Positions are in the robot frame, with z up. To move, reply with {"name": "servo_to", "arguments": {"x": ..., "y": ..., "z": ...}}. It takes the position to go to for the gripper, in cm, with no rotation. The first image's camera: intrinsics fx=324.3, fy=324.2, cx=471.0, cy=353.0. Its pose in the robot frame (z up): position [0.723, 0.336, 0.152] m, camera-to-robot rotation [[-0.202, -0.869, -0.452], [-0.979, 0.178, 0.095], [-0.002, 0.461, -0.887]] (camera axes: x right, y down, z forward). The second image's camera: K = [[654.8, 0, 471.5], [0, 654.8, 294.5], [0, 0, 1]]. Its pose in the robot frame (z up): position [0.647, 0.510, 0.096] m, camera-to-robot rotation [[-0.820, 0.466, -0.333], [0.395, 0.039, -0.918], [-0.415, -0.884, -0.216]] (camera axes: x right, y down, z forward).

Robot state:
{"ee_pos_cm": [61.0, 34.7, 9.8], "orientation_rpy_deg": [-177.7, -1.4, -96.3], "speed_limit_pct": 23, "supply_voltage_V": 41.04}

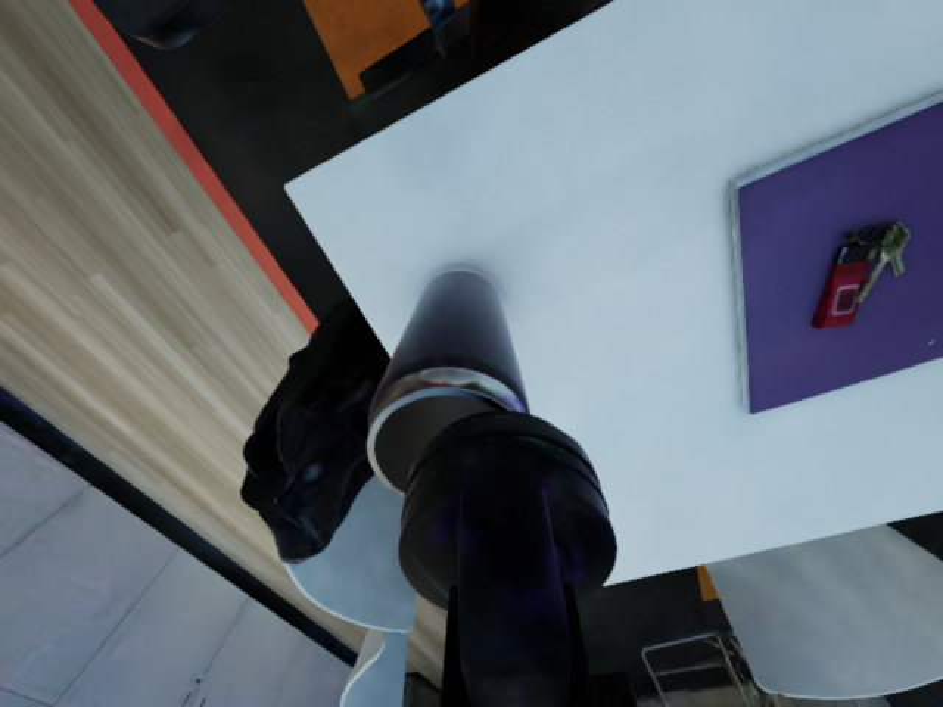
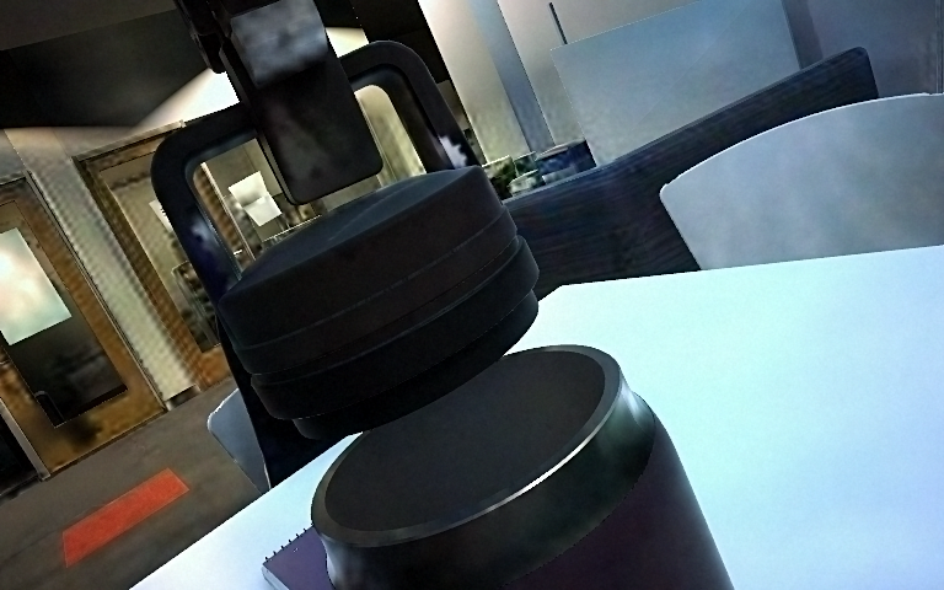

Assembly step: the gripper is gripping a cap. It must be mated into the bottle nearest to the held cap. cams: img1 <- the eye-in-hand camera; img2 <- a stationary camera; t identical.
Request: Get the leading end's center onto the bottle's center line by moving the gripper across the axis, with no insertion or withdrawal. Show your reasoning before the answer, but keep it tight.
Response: Now at [61.0, 34.7, 9.8]
Move by [0.3, 2.3, 0.0]
x: 61.0 + 0.3 = 61.3
y: 34.7 + 2.3 = 37.0
z: 9.8 + 0.0 = 9.8
So: {"name": "servo_to", "arguments": {"x": 61.3, "y": 37.0, "z": 9.8}}

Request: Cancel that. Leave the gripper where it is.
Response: {"name": "servo_to", "arguments": {"x": 61.0, "y": 34.7, "z": 9.8}}
